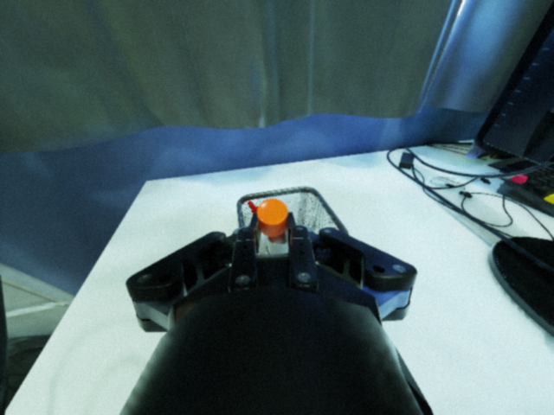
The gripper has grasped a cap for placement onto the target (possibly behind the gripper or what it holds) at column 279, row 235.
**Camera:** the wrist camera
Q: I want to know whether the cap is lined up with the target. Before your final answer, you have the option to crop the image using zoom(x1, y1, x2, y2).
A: zoom(220, 180, 320, 280)
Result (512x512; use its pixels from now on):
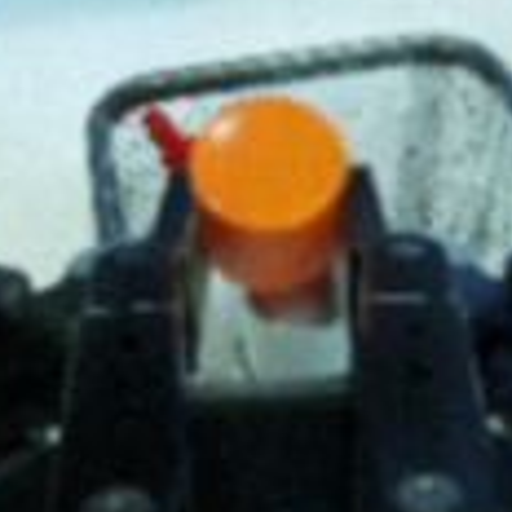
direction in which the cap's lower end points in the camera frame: [0.01, 0.52, 0.85]
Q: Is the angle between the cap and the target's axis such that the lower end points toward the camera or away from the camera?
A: away
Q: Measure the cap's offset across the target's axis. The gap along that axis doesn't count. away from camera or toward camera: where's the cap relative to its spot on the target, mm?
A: away from camera, 7.0 mm
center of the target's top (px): [303, 282]
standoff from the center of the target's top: 8.4 mm
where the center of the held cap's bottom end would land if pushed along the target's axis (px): [272, 257]
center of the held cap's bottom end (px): [271, 226]
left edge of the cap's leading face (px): [200, 228]
